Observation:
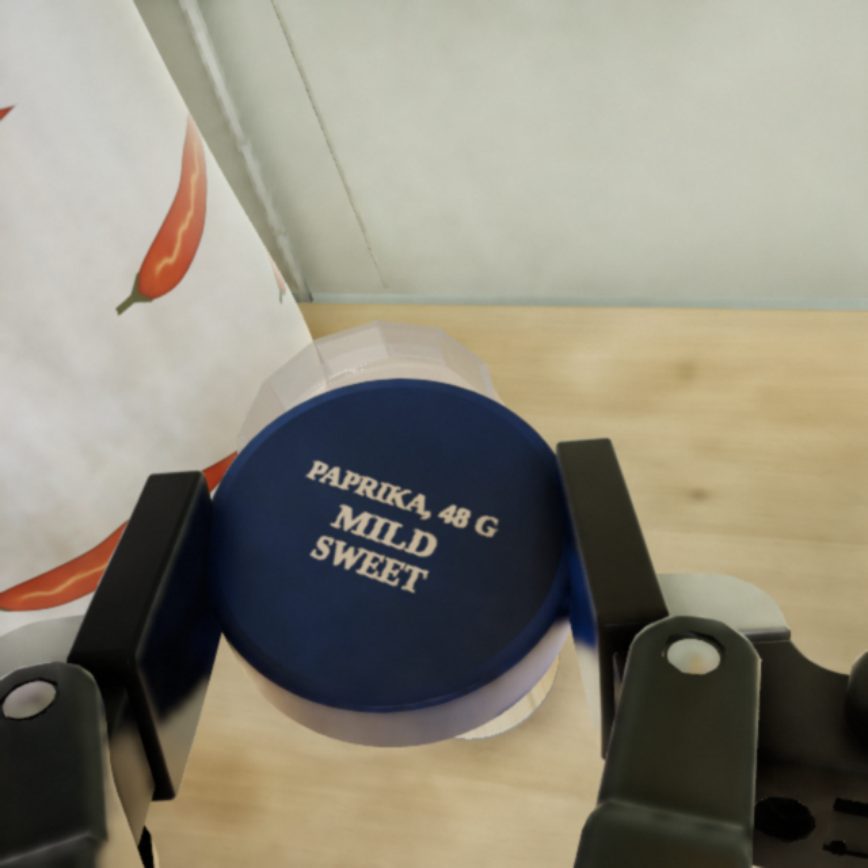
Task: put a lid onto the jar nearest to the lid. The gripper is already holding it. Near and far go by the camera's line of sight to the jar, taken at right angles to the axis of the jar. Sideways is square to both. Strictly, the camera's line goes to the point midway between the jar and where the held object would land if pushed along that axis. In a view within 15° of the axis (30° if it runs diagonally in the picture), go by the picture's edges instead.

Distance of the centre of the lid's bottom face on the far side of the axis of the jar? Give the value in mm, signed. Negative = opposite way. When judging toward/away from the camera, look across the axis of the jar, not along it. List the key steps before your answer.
Lower end at (398, 570), jar at (365, 428)
Gap along the axis ≈ 4.6 mm
Pushed straight on, it lands at (405, 584)
Its miss has a component of 155.9 px to the near side
Scale that way ≈ 5.49 px/mm
Offset = 155.9 / 5.49 = 28.4 mm
Final answer: -28.4
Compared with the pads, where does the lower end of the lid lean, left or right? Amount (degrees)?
right, 1°
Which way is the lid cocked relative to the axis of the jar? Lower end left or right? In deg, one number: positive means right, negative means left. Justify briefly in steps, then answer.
Lower end at (398, 570)
10 mm back along its center line: (389, 536)
If it were straight, that would be at (379, 538)
The difference has a component of 9.7 px right
At about 7.57 px/mm, that's 9.7 / 7.57 = 1.3 mm
Its tail end leans asin(1.3 / 10) = 7° that way, so its lower end points left
Final answer: -7
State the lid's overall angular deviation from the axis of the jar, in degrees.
8°
